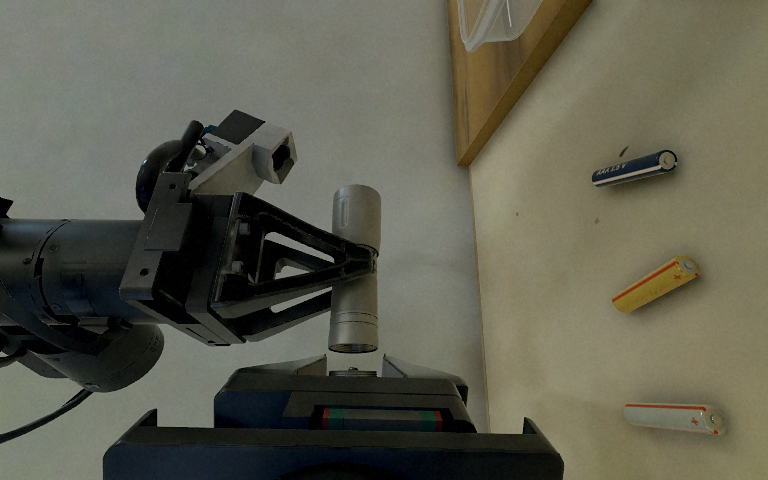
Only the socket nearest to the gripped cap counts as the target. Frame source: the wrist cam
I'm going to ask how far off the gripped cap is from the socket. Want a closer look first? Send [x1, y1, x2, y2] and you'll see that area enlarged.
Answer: [320, 310, 420, 410]
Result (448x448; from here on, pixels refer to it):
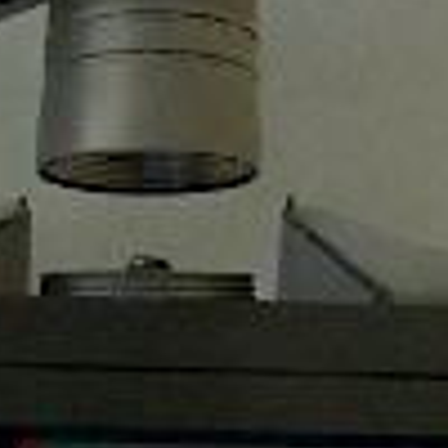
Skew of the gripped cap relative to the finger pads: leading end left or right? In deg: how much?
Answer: Can't tell exactly from this view: somewhere between 25° left and 3° right. I'd look again from closer, or from another side.
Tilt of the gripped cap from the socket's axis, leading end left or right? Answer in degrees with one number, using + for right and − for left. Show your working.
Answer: Leading end at (149, 254)
10 mm back along its center line: (145, 354)
If it were straight, that would be at (146, 353)
The difference has a component of 0.8 px left
At about 9.39 px/mm, that's 0.8 / 9.39 = 0.1 mm
Its tail end leans asin(0.1 / 10) = 1° that way, so its leading end points right
=> 1
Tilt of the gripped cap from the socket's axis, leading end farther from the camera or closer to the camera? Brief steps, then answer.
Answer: If it were straight, the gripped cap would be seen about 81° from end-on
It's seen about 88° from end-on
Its tail end leans 88 - 81 = 7° farther from the camera, so its leading end points closer to the camera
=> closer
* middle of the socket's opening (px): (149, 174)
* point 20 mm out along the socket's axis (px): (144, 360)
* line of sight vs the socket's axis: 79°
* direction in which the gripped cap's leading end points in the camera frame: [0.00, -0.93, 0.38]
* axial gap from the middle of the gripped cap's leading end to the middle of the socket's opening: 10.0 mm
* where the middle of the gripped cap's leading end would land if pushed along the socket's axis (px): (151, 161)
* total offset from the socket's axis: 6.9 mm
